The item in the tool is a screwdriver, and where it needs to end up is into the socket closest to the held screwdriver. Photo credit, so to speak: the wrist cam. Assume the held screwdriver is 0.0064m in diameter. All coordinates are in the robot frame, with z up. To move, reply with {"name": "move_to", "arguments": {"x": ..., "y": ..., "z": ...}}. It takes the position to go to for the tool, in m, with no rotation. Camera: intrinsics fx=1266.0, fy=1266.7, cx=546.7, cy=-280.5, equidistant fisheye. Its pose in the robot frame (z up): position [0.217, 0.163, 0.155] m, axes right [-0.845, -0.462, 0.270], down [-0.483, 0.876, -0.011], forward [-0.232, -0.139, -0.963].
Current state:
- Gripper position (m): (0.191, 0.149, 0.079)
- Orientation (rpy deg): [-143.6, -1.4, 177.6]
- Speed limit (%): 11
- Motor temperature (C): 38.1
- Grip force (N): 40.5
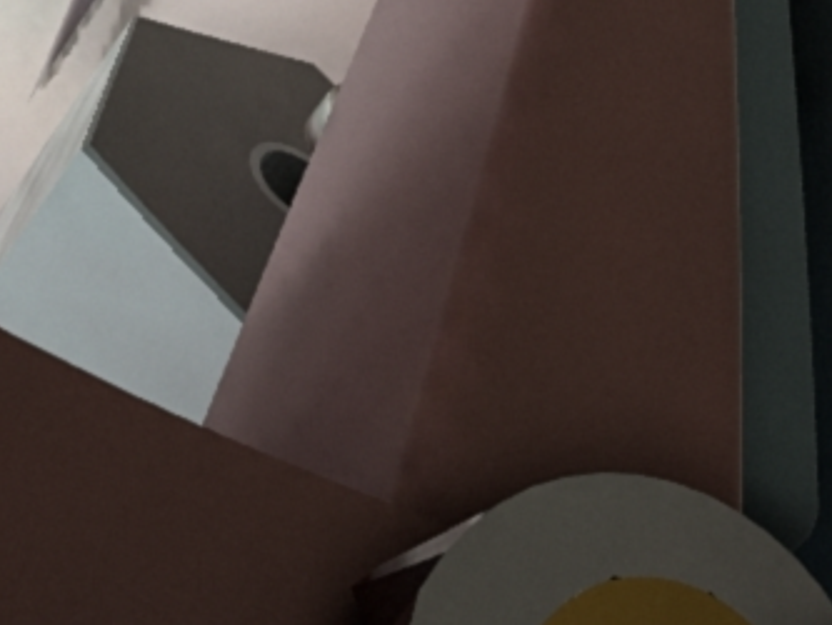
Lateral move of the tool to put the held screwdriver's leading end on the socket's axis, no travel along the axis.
{"name": "move_to", "arguments": {"x": 0.191, "y": 0.149, "z": 0.079}}
